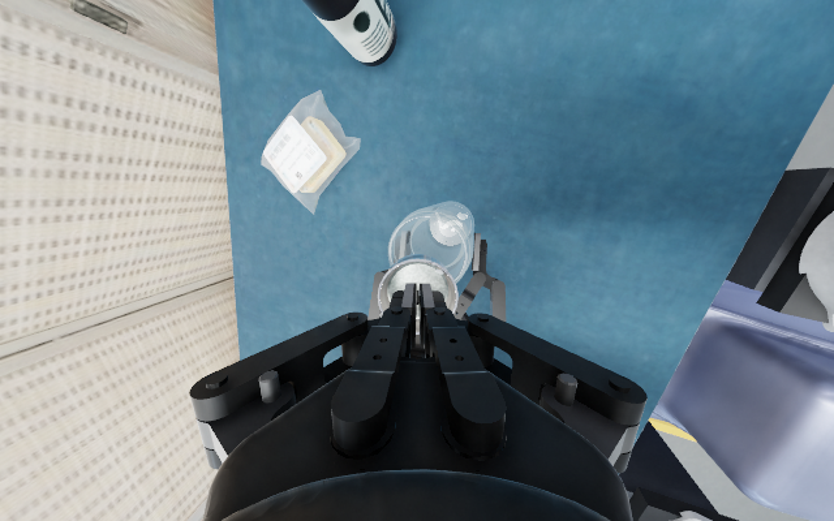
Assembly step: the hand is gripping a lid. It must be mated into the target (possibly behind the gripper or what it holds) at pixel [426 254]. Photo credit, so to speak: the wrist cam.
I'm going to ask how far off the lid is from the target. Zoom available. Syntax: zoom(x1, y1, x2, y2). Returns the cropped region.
zoom(330, 170, 500, 340)
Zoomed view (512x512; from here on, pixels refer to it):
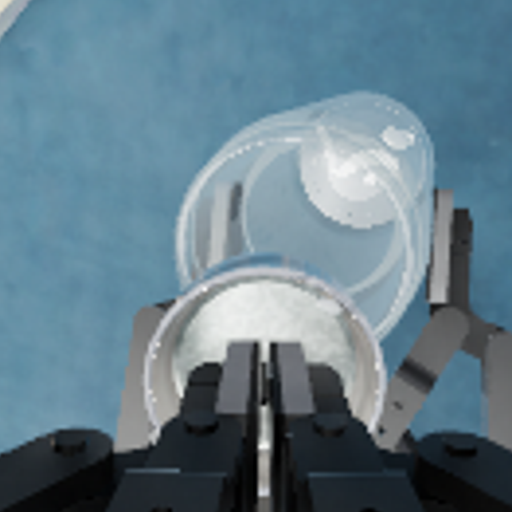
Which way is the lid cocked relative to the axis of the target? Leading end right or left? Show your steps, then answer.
Leading end at (264, 349)
30 mm back along its center line: (264, 402)
If it were straight, that would be at (232, 403)
The difference has a component of 30.7 px right
At about 4.89 px/mm, that's 30.7 / 4.89 = 6.3 mm
Its back end leans asin(6.3 / 30) = 12° that way, so its leading end points left
So: left
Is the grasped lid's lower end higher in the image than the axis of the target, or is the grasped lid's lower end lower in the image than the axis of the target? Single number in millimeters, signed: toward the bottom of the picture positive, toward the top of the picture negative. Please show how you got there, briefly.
Leading end at (264, 349), target at (291, 255)
Gap along the axis ≈ 15.1 mm
Pushed straight in, it lands at (277, 328)
Its miss has a component of 74.5 px toward the bottom of the picture
Scale that way ≈ 3.83 px/mm
Offset = 74.5 / 3.83 = 19.5 mm
So: +19.5
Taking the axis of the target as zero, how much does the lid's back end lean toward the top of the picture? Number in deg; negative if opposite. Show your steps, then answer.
Leading end at (264, 349)
30 mm back along its center line: (264, 402)
If it were straight, that would be at (232, 403)
The difference has a component of 2.8 px toward the top of the picture
At about 4.63 px/mm, that's 2.8 / 4.63 = 0.6 mm
Its back end leans asin(0.6 / 30) = 1° that way, so its leading end points toward the bottom of the picture
So: +1
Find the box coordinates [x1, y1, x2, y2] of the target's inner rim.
[187, 144, 402, 357]
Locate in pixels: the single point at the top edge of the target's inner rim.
(292, 143)
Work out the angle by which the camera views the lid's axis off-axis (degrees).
20 degrees
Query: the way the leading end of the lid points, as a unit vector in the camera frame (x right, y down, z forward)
[0.01, -0.25, 0.97]
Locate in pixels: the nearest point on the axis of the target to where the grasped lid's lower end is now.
(279, 270)
